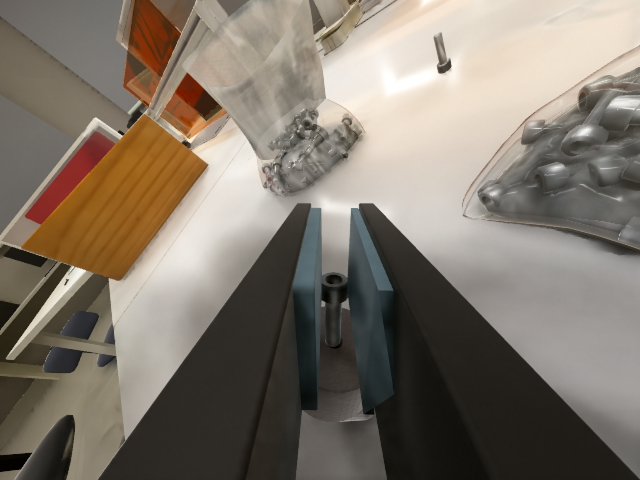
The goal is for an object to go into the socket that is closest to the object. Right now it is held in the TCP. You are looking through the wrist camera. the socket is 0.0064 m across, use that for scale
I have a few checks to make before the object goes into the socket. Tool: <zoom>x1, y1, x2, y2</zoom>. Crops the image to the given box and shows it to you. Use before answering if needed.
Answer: <zoom>260, 260, 380, 380</zoom>
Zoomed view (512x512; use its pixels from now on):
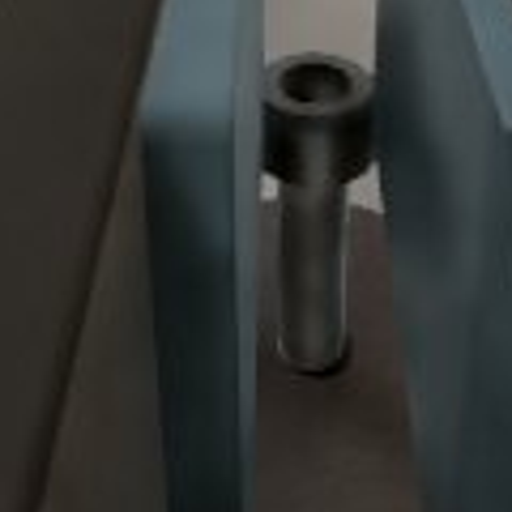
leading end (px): (309, 347)
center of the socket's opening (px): (316, 345)
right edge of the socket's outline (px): (353, 352)
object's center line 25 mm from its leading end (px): (314, 94)
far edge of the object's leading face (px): (314, 321)
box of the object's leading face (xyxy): [277, 321, 342, 373]
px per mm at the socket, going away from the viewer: 10.0
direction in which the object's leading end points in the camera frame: [0.01, 0.92, 0.39]
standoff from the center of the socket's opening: 3 mm
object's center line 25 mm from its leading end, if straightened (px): (343, 120)
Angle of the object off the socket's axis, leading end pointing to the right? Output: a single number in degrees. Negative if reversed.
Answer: 5
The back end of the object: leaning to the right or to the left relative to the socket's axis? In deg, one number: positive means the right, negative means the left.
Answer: -5
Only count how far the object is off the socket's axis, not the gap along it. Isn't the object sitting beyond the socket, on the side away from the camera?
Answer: No
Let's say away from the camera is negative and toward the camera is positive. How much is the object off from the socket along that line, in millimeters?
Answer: +2 mm
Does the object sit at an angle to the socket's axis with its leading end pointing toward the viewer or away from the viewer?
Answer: toward
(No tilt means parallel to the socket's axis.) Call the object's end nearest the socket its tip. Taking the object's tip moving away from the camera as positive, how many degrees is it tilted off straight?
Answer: -6°
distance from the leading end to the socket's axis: 2 mm
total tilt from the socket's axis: 8 degrees
